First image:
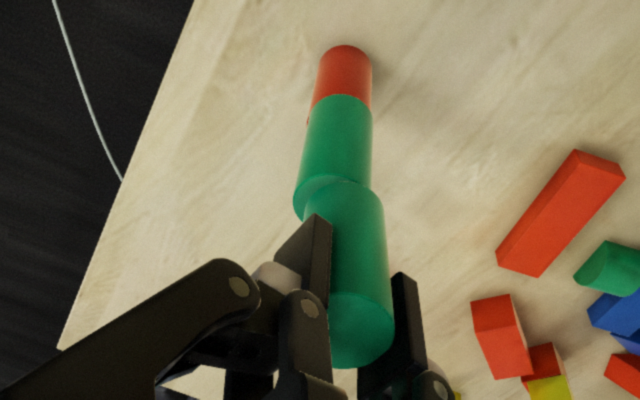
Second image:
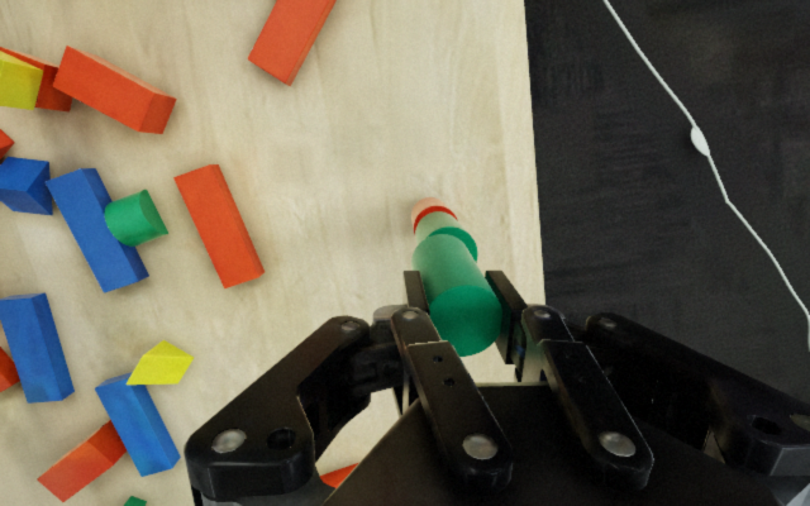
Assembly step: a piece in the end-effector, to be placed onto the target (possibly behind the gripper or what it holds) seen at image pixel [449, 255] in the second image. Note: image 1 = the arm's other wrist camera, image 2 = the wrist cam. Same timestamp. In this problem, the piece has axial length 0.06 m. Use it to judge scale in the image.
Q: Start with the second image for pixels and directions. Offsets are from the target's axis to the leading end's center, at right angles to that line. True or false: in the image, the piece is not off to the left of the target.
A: False
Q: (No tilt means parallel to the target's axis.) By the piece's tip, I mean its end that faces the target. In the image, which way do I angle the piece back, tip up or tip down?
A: Tip down
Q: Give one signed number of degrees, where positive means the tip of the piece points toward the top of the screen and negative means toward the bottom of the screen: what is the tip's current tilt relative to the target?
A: 7
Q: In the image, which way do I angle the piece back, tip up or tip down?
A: Tip down
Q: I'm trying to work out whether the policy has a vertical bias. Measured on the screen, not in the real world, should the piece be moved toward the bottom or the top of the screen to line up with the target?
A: Top
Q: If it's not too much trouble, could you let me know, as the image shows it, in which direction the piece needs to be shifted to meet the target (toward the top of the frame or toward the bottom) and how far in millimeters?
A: Toward the top of the frame, 2.3 mm
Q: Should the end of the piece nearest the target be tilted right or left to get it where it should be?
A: right
